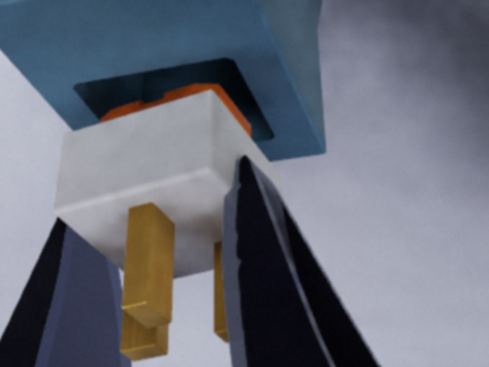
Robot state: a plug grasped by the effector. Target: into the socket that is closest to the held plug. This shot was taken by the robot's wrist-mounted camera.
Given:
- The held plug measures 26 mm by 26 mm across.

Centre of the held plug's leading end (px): [175, 121]
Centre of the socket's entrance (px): [178, 113]
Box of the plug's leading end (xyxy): [92, 74, 257, 162]
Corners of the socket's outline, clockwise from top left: [69, 84], [231, 56], [276, 139], [133, 160]
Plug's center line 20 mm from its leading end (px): [171, 230]
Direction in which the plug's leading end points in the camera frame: [0.01, -0.76, 0.65]
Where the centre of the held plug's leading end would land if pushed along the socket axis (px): [176, 102]
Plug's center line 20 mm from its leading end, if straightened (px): [172, 237]
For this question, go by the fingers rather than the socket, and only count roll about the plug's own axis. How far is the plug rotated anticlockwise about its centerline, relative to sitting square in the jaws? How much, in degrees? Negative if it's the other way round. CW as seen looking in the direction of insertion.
0
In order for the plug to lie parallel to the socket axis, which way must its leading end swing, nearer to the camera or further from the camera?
Nearer
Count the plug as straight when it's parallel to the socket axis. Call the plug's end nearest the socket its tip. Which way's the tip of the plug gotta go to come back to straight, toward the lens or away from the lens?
Toward
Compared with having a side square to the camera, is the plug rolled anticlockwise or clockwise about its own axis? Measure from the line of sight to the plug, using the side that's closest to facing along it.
Anticlockwise
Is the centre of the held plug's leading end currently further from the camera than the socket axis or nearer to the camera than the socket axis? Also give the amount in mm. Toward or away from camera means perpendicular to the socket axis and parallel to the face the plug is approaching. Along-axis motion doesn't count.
3.4 mm nearer
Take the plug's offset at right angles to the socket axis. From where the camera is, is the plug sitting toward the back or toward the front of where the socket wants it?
front
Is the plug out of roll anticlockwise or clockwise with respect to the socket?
Anticlockwise
